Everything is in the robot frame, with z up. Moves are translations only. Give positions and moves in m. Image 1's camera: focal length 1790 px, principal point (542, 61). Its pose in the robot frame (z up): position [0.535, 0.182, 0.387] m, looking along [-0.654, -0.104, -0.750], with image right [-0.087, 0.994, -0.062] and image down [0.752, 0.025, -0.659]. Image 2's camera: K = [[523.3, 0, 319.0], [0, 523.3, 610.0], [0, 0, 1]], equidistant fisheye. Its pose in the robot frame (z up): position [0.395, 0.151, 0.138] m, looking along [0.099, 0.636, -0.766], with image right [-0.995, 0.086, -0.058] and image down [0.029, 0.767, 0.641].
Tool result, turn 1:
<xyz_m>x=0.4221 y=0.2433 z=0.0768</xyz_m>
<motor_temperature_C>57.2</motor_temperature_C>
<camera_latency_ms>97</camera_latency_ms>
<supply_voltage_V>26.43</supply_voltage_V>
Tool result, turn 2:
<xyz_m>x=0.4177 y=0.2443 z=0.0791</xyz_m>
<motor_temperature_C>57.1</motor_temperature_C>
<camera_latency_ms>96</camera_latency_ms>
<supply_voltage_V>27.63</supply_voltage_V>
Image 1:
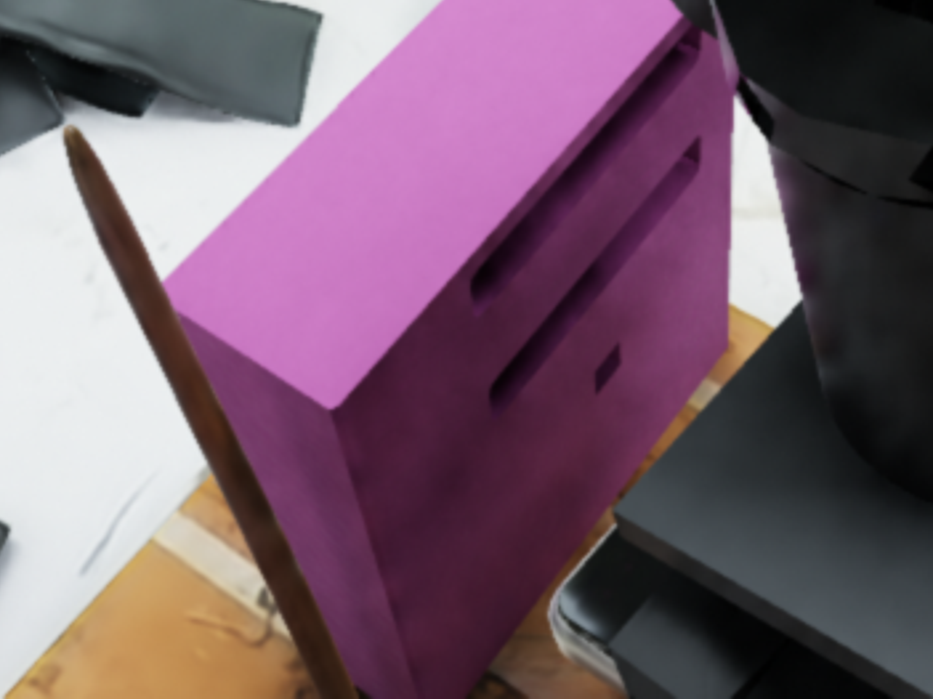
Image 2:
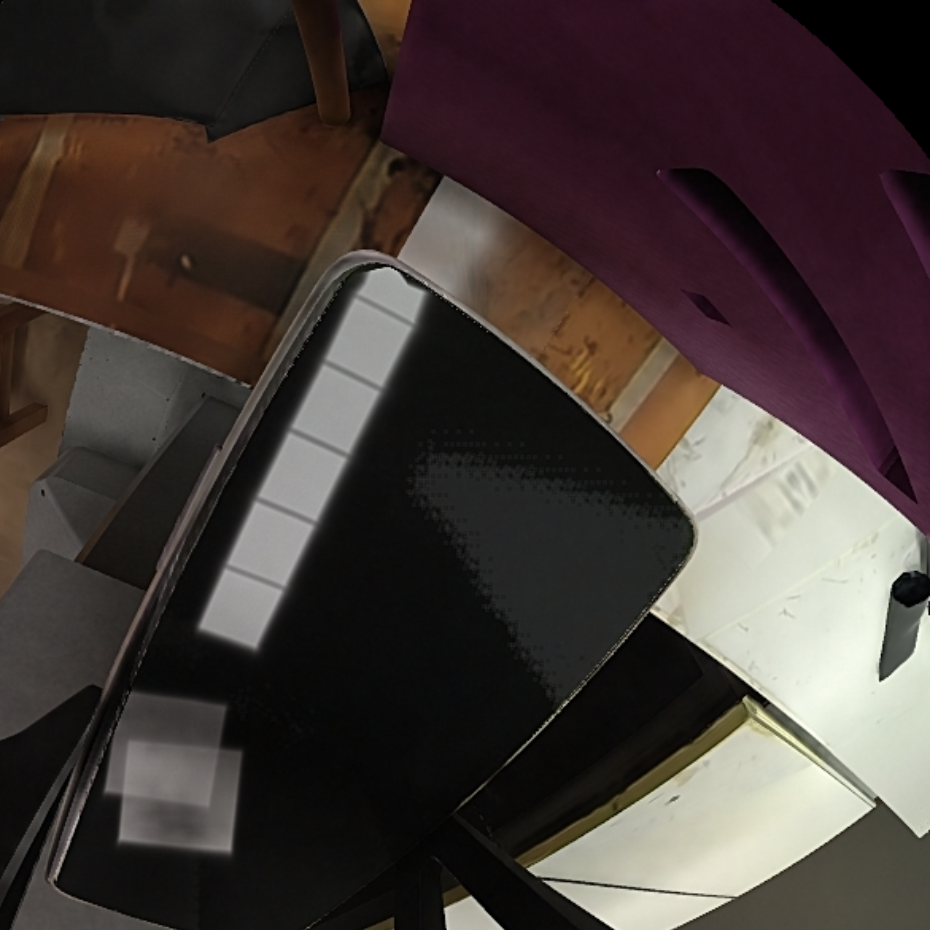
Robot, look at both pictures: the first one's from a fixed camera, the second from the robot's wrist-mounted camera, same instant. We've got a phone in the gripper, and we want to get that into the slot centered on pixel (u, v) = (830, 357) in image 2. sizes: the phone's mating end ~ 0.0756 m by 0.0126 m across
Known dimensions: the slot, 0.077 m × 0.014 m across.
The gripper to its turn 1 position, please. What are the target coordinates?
x=0.4221 y=0.2433 z=0.0768

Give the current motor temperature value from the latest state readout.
57.1 C

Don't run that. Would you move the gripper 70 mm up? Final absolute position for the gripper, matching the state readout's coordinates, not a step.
x=0.4177 y=0.2443 z=0.1491

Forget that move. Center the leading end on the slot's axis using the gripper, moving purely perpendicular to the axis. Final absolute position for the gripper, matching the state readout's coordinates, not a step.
x=0.3925 y=0.2595 z=0.0896
